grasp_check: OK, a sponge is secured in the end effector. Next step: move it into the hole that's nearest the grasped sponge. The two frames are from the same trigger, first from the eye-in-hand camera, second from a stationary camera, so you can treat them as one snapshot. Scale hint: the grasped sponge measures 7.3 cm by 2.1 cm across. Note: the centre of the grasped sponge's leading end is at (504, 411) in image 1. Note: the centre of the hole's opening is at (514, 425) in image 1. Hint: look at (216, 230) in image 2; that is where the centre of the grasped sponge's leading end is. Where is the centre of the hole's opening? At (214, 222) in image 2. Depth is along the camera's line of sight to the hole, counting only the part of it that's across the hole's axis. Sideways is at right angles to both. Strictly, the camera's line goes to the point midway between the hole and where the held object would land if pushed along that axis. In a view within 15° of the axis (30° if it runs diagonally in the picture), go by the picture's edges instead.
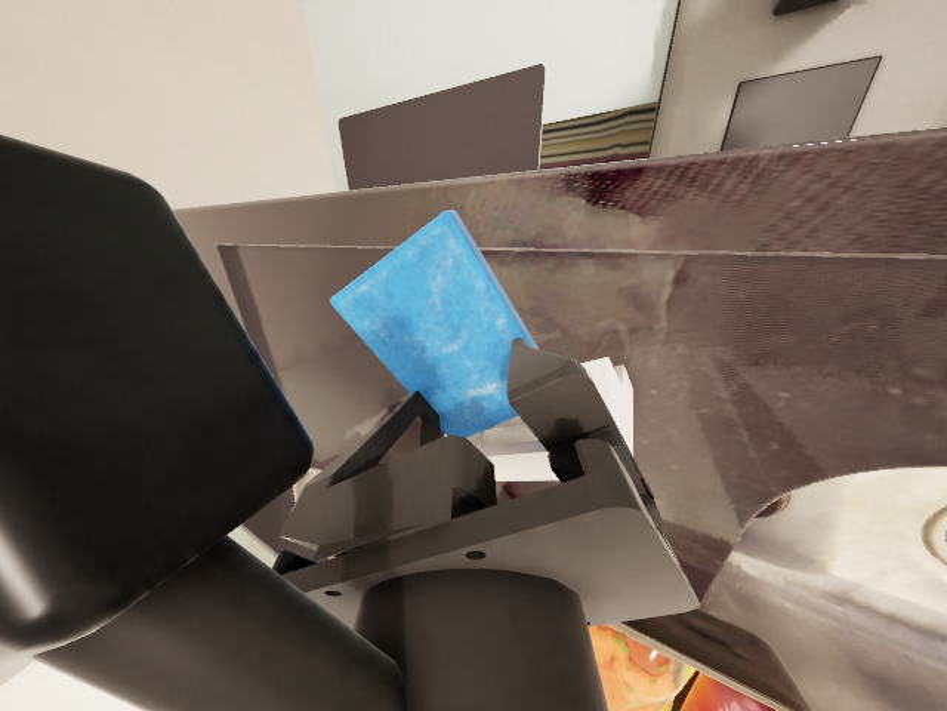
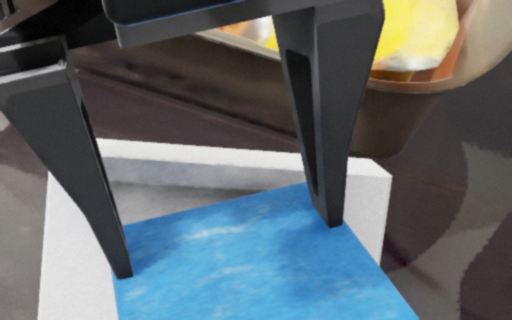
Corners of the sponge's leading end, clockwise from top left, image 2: (104, 228), (313, 178), (322, 232), (118, 282)
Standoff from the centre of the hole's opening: 15.7 mm
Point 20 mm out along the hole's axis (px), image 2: (222, 238)
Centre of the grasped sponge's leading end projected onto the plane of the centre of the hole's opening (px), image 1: (516, 427)
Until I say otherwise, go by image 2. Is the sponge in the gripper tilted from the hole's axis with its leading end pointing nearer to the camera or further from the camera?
Nearer
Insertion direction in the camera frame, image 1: [0.55, 0.72, 0.43]
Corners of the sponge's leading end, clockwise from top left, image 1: (458, 422), (556, 377), (563, 398), (453, 444)
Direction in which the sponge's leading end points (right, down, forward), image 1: [0.54, 0.76, 0.36]
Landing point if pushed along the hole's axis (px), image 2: (210, 217)
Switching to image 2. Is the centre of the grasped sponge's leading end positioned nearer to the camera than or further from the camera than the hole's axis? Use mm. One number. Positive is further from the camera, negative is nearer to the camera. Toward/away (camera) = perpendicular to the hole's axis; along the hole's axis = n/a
-2.3
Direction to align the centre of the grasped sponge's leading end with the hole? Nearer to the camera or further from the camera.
Further
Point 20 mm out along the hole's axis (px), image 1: (499, 405)
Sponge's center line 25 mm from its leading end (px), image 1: (482, 382)
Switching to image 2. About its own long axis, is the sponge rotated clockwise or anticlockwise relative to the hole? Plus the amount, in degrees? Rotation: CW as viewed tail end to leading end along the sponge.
18 deg anticlockwise
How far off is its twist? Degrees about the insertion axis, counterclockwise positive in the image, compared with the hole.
+18
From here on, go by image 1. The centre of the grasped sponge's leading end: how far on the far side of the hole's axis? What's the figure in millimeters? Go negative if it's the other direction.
-2.3
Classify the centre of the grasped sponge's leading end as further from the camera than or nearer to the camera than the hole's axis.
Nearer
